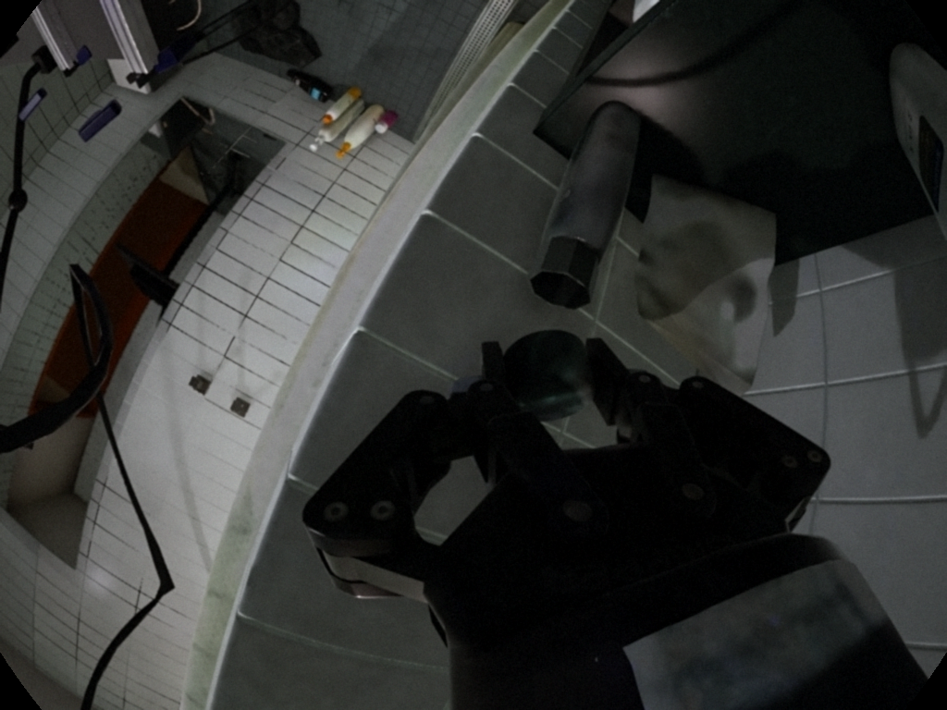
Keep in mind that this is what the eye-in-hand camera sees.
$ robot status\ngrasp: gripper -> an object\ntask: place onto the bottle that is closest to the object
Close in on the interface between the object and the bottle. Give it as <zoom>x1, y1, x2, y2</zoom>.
<zoom>420, 180, 660, 420</zoom>
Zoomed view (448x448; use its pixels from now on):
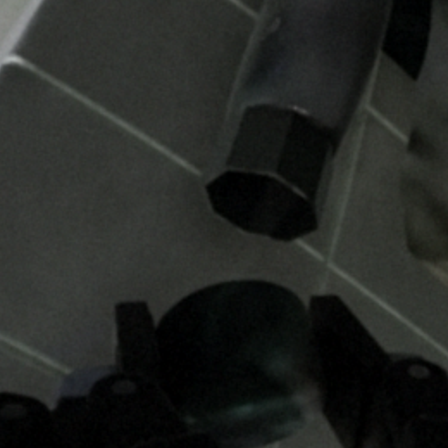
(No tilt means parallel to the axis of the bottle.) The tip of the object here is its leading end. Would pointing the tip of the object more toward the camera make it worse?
No
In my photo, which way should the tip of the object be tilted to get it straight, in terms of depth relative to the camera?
Toward the camera
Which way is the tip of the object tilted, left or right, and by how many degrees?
Left, 24 degrees
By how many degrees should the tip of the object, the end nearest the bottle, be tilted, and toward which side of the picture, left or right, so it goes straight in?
24° to the right
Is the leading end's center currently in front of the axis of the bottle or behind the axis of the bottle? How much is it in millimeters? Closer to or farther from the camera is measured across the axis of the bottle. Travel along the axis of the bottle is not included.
in front, 0.2 mm
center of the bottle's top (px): (259, 206)
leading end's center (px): (230, 326)
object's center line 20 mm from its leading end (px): (244, 403)
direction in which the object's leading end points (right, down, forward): [-0.05, -0.81, 0.58]
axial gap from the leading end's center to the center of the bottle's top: 32.7 mm
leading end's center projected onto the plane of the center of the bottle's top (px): (268, 209)
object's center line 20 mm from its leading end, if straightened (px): (203, 406)
